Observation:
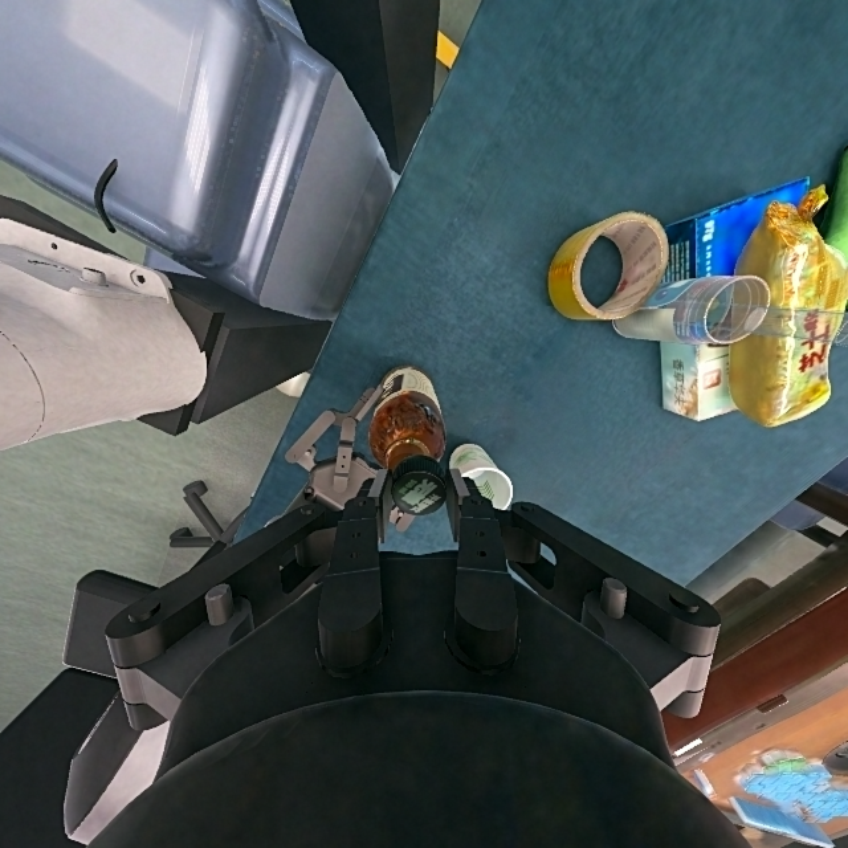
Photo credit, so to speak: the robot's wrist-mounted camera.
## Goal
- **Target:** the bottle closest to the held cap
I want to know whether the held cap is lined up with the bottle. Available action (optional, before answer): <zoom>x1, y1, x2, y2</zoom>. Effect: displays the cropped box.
<zoom>370, 400, 510, 540</zoom>
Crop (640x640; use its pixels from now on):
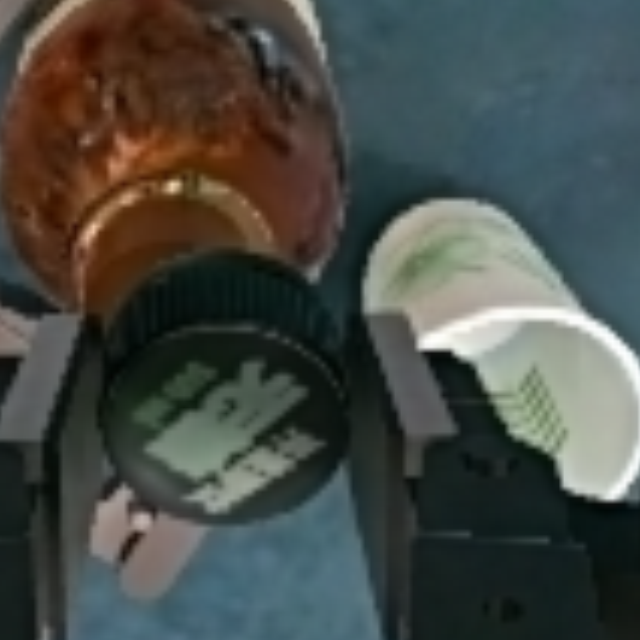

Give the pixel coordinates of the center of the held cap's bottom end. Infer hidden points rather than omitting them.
[223, 351]

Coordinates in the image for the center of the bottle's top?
[169, 320]

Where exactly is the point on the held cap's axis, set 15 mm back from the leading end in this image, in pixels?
[223, 424]

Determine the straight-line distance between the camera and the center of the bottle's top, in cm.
18.3 cm

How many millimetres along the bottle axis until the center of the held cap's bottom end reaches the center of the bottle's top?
16 mm

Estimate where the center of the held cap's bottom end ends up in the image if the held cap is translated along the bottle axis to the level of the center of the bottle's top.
[223, 291]

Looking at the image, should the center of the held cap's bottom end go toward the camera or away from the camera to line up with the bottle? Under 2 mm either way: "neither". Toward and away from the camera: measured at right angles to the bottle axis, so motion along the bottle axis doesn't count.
away

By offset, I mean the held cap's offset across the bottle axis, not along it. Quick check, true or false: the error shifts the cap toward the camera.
True

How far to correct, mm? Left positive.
7 mm

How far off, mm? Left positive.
-7 mm
